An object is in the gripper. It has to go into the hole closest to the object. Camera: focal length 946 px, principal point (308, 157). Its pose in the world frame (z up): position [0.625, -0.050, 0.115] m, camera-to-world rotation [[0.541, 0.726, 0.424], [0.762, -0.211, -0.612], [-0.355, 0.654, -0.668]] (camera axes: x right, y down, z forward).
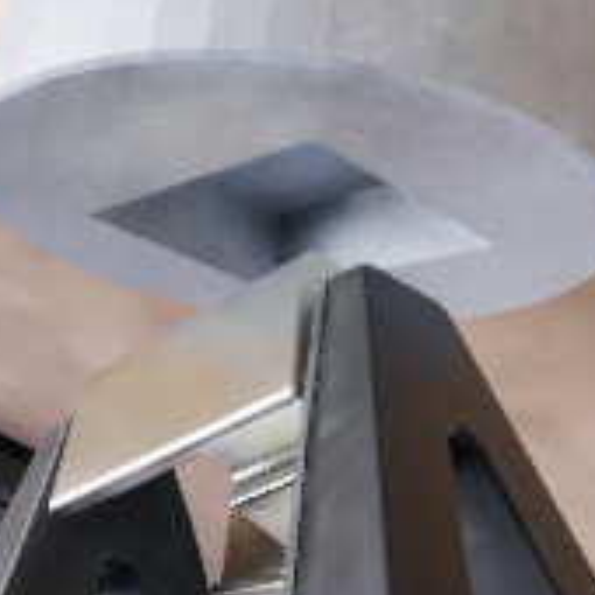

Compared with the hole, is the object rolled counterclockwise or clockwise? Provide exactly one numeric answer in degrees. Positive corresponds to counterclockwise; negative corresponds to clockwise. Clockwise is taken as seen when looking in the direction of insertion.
0
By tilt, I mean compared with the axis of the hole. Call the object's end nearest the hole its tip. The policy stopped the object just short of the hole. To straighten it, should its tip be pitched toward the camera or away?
Its tip should be pitched toward the camera.
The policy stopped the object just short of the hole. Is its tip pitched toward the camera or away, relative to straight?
Its tip is pitched away from the camera.
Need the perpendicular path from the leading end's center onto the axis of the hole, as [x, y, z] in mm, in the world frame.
[1.6, -1.9, -0.7]
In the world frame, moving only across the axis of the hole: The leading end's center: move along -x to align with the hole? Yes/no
No
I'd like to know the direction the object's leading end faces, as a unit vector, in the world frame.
[-0.13, -0.29, -0.95]
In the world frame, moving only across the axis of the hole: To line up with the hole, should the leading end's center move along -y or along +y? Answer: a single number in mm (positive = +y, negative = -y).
-2
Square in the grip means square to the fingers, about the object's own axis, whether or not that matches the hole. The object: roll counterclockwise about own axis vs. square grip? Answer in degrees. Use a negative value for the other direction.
2
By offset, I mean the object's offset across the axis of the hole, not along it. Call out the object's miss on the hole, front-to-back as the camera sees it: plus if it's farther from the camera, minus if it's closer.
-3 mm
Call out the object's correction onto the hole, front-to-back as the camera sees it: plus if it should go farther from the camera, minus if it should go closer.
+3 mm
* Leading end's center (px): (273, 363)
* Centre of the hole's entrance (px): (287, 230)
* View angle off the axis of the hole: 69°
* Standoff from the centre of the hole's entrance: 17 mm
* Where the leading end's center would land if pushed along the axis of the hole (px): (290, 222)
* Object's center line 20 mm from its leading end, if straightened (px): (249, 562)
